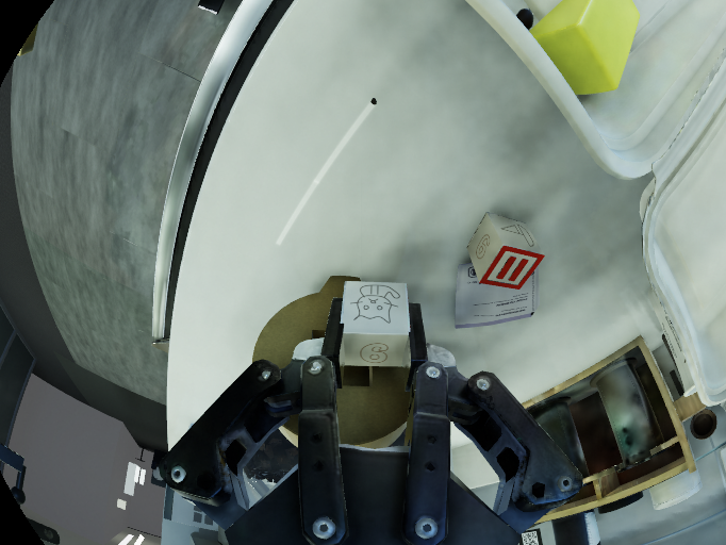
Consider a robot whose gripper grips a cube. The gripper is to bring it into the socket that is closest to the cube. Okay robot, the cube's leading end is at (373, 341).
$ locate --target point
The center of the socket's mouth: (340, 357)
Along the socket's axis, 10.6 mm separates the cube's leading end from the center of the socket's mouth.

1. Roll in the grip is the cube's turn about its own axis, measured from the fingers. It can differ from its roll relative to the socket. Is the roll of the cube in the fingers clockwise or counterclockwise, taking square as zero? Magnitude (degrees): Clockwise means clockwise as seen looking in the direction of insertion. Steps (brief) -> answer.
Across its leading end, its midline runs from (344, 340) to (402, 341)
Square in the fingers, that would run from (344, 339) to (402, 342)
So it's rolled about 1° counterclockwise
Answer: 1° counterclockwise
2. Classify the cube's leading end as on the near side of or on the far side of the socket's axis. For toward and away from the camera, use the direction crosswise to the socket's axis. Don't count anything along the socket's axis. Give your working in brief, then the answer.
Leading end at (373, 341), socket at (340, 357)
Gap along the axis ≈ 10.6 mm
Pushed straight in, it lands at (371, 351)
Its miss has a component of 8.4 px to the far side
Scale that way ≈ 1.58 px/mm
Offset = 8.4 / 1.58 = 5.3 mm
Answer: far side
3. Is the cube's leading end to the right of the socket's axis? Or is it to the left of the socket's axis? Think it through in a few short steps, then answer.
Leading end at (373, 341), socket at (340, 357)
Gap along the axis ≈ 10.6 mm
Pushed straight in, it lands at (371, 351)
Its miss has a component of 30.8 px right
Scale that way ≈ 1.84 px/mm
Offset = 30.8 / 1.84 = 16.7 mm
Answer: right
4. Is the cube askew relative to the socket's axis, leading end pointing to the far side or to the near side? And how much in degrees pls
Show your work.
If it were straight, the cube would be seen about 33° from end-on
It's seen about 32° from end-on
Its tail end leans 33 - 32 = 1° to the near side, so its leading end points to the far side
Answer: 1° to the far side
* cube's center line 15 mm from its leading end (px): (374, 324)
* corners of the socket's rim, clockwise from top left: (312, 329), (371, 332), (372, 386), (306, 383)
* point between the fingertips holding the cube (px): (374, 315)
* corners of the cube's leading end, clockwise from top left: (346, 317), (401, 318), (403, 367), (343, 365)
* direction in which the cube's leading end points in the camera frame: [-0.10, 0.69, 0.72]
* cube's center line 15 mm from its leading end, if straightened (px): (376, 324)
